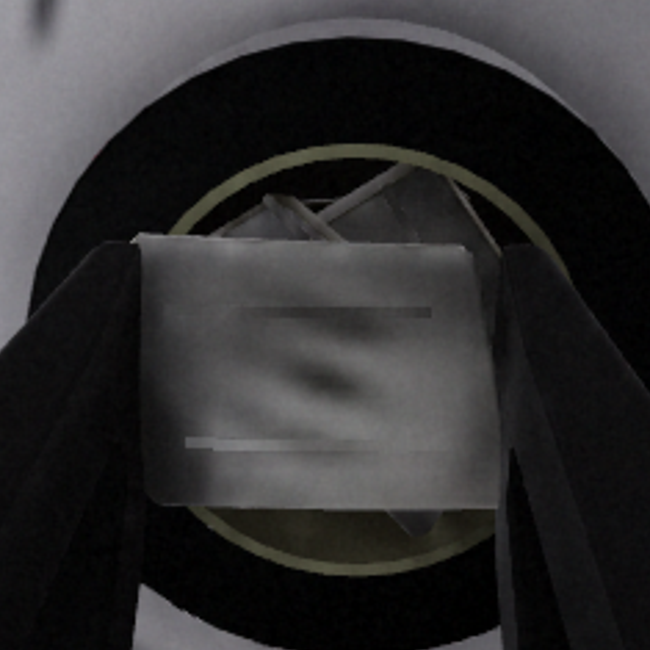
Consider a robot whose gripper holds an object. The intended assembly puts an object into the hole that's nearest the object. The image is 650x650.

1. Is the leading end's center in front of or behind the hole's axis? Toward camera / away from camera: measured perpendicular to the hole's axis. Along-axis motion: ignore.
In front
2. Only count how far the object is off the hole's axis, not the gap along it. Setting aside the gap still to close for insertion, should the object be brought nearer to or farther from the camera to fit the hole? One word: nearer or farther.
farther
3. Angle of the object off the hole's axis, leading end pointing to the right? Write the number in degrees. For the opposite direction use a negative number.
1.1
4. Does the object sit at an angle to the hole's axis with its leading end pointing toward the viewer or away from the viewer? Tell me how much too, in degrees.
Away, 13.4 degrees
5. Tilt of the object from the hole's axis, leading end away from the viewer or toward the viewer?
Away
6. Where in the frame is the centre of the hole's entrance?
(356, 371)
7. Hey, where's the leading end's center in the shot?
(323, 365)
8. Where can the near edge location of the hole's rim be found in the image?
(367, 156)
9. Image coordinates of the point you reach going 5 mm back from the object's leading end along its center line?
(321, 370)
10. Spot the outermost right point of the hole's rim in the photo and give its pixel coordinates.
(574, 378)
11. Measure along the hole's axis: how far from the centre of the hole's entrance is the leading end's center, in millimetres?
7.7 mm
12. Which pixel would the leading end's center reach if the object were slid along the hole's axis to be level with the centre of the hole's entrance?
(326, 337)
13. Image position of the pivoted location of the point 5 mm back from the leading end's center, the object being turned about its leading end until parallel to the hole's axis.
(321, 385)
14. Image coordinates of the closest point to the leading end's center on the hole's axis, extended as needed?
(355, 401)
